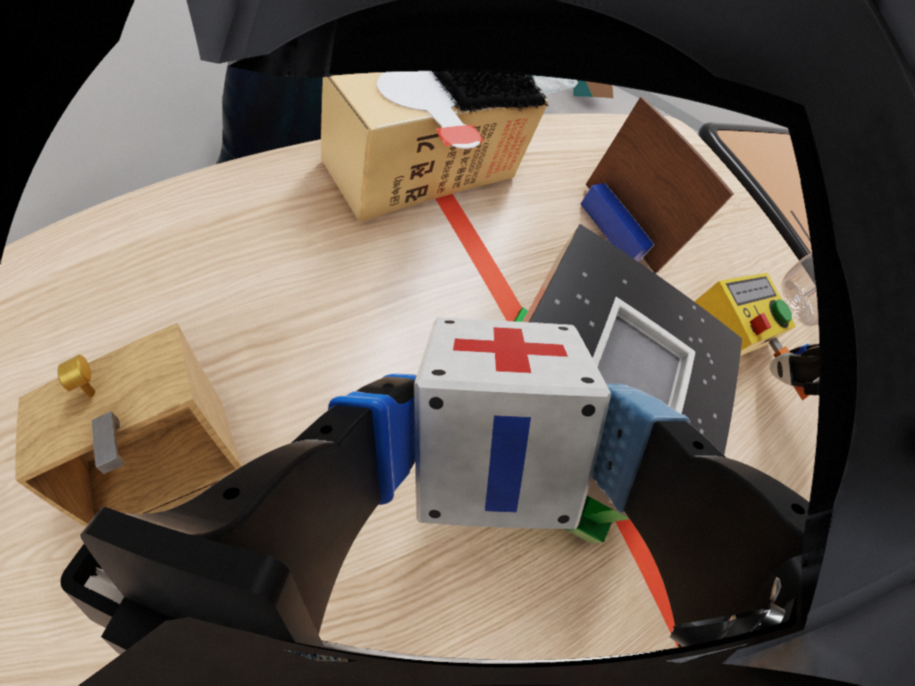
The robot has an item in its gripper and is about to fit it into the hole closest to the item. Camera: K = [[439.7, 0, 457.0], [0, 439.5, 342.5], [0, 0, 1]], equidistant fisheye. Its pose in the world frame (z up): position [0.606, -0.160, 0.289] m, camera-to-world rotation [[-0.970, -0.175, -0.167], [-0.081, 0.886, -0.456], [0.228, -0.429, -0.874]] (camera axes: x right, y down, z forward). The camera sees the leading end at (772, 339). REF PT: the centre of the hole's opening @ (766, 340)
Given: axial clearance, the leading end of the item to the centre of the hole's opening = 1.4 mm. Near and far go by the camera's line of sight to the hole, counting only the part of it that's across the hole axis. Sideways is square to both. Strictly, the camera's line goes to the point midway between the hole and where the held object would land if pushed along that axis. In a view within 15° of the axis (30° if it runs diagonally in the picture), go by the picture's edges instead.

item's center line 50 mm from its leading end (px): (797, 378)
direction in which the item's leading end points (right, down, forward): [-0.36, -0.79, 0.49]
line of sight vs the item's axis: 82 deg
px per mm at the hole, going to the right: 0.9
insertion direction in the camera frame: [-0.30, -0.88, 0.36]
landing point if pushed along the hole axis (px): (771, 338)
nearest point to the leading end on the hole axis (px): (767, 341)
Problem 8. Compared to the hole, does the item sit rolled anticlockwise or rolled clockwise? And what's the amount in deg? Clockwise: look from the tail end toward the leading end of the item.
Hard to tell from this view: probably between 12 deg clockwise and 30 deg anticlockwise. A closer look or another angle would help.
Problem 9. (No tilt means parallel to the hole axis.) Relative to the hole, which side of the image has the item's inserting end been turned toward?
Left
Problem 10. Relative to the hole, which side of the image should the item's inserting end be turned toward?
Right
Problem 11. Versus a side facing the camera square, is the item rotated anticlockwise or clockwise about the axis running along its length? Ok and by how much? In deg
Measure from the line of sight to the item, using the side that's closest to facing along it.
Can't tell exactly from this view: probably between 7 deg anticlockwise and 49 deg anticlockwise. A closer look or another angle would help.
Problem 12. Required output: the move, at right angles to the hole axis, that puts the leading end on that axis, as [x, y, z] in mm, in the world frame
[6.5, 2.8, -2.5]
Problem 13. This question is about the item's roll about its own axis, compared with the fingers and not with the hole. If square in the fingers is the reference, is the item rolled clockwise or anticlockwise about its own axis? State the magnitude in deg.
Unclear from this view: probably between 19 deg clockwise and 23 deg anticlockwise. I'd look again from closer, or from another side.
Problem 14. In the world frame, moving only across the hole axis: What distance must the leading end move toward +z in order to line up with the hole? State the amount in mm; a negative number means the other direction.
-2.5
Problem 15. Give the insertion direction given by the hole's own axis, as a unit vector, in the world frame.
[0.39, -0.92, 0.00]
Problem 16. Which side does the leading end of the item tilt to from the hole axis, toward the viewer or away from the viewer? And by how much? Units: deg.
away, 4 deg
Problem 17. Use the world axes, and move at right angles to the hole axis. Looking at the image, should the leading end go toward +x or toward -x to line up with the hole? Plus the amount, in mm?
Unclear from this view: somewhere between 2.0 mm -x and 9.0 mm +x. I'd look again from closer, or from another side.
